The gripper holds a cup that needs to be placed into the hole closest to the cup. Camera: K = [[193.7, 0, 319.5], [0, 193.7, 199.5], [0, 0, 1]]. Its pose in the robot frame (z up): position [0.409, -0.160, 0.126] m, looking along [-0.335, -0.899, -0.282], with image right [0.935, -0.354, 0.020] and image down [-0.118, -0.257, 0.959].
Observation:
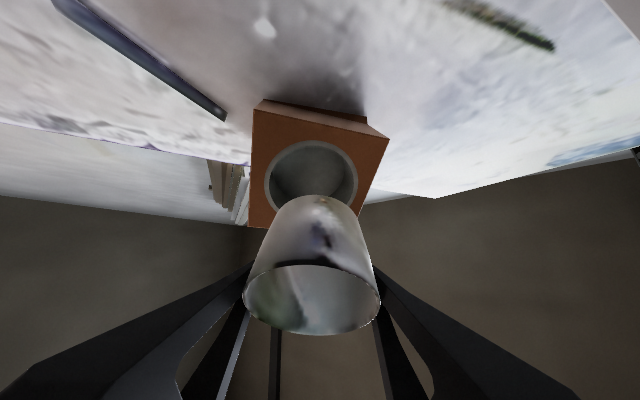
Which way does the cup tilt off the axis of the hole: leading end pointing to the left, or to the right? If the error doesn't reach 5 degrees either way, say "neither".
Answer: right
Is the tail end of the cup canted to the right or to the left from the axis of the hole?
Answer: left
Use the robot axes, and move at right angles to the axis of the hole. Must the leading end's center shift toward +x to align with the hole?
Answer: yes
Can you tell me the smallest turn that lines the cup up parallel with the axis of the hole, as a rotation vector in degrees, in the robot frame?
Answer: [0, 7, -6]
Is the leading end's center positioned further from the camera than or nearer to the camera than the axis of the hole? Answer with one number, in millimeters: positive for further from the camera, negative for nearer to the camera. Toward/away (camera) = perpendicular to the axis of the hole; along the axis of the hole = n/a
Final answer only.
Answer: +13.8
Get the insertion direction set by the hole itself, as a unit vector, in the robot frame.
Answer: [-0.33, -0.57, -0.75]
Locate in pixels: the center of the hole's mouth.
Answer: (312, 187)
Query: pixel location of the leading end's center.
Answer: (316, 228)
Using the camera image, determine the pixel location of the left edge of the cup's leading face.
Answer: (275, 231)
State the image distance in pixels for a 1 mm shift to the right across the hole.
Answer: 1.3
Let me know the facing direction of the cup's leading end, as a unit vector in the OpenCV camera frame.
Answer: [0.03, -0.58, 0.82]
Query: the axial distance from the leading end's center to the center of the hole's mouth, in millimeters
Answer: 32.6 mm
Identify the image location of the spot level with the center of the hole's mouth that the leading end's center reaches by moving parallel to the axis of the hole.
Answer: (312, 202)
